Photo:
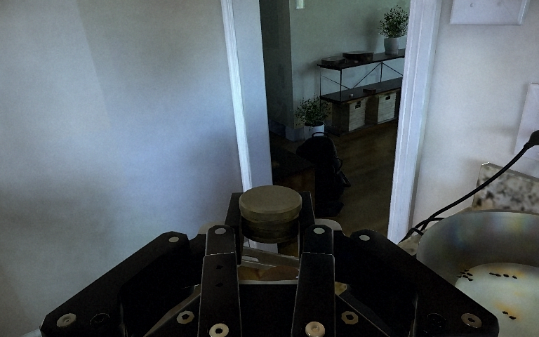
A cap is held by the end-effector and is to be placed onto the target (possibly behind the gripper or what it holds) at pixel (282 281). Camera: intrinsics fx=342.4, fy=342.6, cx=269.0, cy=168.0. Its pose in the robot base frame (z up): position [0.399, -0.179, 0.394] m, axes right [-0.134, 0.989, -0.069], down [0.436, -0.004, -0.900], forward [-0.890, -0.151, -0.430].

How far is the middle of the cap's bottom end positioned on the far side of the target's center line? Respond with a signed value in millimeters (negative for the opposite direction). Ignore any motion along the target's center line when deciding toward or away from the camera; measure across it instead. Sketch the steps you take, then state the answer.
Leading end at (270, 227), target at (282, 281)
Gap along the axis ≈ 36.1 mm
Pushed straight on, it lands at (275, 280)
Its miss has a component of 0.7 px further from the camera
Scale that way ≈ 1.32 px/mm
Offset = 0.7 / 1.32 = 0.5 mm
=> 0.5
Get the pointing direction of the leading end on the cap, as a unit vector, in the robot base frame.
[0.09, -0.04, -0.99]
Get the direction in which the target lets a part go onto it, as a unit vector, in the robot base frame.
[0.00, 0.00, -1.00]
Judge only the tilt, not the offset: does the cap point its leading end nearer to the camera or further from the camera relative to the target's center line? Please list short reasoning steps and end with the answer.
Leading end at (270, 227)
10 mm back along its center line: (270, 209)
If it were straight, that would be at (269, 210)
The difference has a component of 0.9 px further from the camera
At about 1.08 px/mm, that's 0.9 / 1.08 = 0.8 mm
Its tail end leans asin(0.8 / 10) = 5° that way, so its leading end points nearer to the camera
=> nearer
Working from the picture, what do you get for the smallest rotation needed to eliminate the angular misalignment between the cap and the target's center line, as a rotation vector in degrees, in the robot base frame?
[3, 5, 0]
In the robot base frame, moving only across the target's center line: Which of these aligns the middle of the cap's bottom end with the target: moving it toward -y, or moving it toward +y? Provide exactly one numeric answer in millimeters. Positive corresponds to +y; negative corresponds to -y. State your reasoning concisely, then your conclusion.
Move to the right ≈ 3.8 mm, along [-0.17, 0.99, 0.00]
Move further from the camera ≈ -0.5 mm, along [-0.99, -0.17, 0.00]
y: 3.8 × 0.99 + -0.5 × -0.17 = 3.8 mm
=> 3.8
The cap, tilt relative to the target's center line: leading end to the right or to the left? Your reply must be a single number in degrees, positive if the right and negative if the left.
-3
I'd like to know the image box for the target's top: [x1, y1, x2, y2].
[259, 265, 304, 298]
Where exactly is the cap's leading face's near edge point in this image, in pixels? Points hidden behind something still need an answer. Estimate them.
(271, 244)
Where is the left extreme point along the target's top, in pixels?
(259, 282)
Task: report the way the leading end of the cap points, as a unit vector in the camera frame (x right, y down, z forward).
[0.01, 0.94, 0.35]
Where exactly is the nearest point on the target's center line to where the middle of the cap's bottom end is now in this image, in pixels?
(278, 227)
